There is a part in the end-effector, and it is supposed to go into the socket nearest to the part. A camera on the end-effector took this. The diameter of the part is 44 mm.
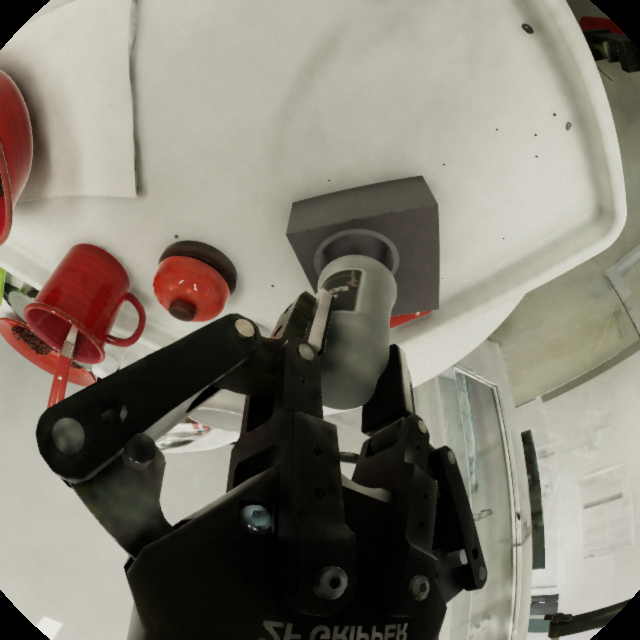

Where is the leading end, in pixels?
[357, 289]
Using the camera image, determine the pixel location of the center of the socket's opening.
[356, 263]
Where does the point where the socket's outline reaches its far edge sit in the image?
[358, 288]
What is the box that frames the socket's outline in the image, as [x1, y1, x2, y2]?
[319, 233, 393, 288]
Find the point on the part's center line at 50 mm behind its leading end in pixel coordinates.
[344, 354]
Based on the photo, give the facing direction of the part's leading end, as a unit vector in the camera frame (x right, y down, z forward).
[0.21, -0.63, 0.75]
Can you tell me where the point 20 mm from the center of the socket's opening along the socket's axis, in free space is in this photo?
[358, 288]
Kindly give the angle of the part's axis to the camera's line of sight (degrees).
33.7°
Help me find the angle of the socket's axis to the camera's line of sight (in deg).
42.9°
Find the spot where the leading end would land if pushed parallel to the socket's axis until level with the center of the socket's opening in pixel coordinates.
[355, 264]
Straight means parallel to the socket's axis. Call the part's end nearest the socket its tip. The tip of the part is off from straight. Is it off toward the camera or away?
away
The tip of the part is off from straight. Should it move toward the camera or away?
toward
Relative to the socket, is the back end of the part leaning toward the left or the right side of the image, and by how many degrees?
Toward the left side, 7.9 degrees
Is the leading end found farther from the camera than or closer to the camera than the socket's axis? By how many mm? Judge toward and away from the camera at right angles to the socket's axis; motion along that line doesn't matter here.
farther, 0.4 mm
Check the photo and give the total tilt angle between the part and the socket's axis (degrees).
17.1°
